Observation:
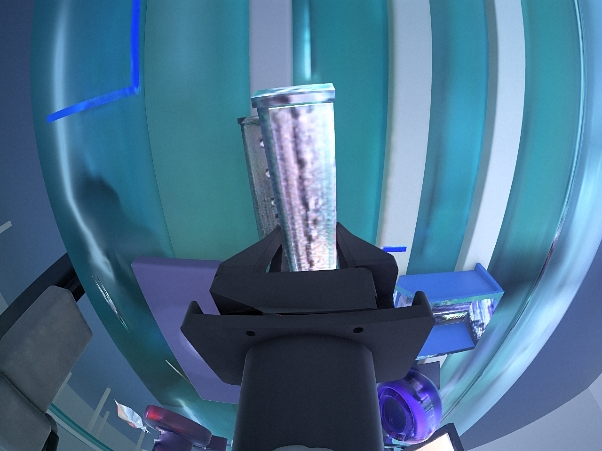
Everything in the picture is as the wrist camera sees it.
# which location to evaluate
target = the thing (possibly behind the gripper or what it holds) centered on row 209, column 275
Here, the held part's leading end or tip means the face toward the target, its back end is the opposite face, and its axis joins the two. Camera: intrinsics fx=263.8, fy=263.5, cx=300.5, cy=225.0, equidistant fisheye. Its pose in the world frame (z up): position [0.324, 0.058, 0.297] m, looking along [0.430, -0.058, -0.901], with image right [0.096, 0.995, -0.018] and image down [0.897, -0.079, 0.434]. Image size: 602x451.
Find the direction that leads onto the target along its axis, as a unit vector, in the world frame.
[0.00, 0.00, -1.00]
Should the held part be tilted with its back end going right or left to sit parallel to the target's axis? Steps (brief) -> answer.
Leading end at (308, 218)
10 mm back along its center line: (308, 228)
If it were straight, that would be at (308, 224)
The difference has a component of 0.9 px right
At about 1.48 px/mm, that's 0.9 / 1.48 = 0.6 mm
Its back end leans asin(0.6 / 10) = 3° that way, so its leading end points left
Final answer: Left
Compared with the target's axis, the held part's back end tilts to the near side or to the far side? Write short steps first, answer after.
If it were straight, the held part would be seen about 24° from end-on
It's seen about 43° from end-on
Its back end leans 43 - 24 = 19° to the far side, so its leading end points to the near side
Final answer: Far side
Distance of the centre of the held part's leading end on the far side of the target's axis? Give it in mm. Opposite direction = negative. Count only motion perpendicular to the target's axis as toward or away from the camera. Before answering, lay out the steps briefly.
Leading end at (308, 218), target at (275, 209)
Gap along the axis ≈ 69.6 mm
Pushed straight on, it lands at (307, 188)
Its miss has a component of 26.0 px to the near side
Scale that way ≈ 0.97 px/mm
Offset = 26.0 / 0.97 = 26.8 mm
Final answer: -26.8
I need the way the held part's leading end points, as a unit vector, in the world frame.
[-0.32, 0.02, -0.95]
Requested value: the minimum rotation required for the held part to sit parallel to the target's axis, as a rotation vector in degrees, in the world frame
[-1, -19, 0]
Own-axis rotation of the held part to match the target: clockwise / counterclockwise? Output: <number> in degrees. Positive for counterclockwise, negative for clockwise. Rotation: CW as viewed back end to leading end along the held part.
0
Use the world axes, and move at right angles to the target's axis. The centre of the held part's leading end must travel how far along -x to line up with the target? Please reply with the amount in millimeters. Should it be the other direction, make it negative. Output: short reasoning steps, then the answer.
Move right ≈ -27.8 mm, along [0.25, 0.97, 0.00]
Move to the far side ≈ 26.7 mm, along [0.97, -0.25, 0.00]
x: -27.8 × 0.25 + 26.7 × 0.97 = 18.9 mm
Final answer: -18.9
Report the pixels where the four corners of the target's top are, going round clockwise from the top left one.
(245, 125), (281, 120), (300, 278), (271, 279)
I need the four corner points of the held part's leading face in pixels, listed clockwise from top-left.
(255, 90), (332, 83), (335, 287), (295, 289)
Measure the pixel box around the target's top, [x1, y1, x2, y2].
[245, 120, 300, 279]
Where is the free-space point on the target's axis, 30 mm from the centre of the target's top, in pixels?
(271, 222)
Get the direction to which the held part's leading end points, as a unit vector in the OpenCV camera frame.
[0.00, -0.70, 0.72]
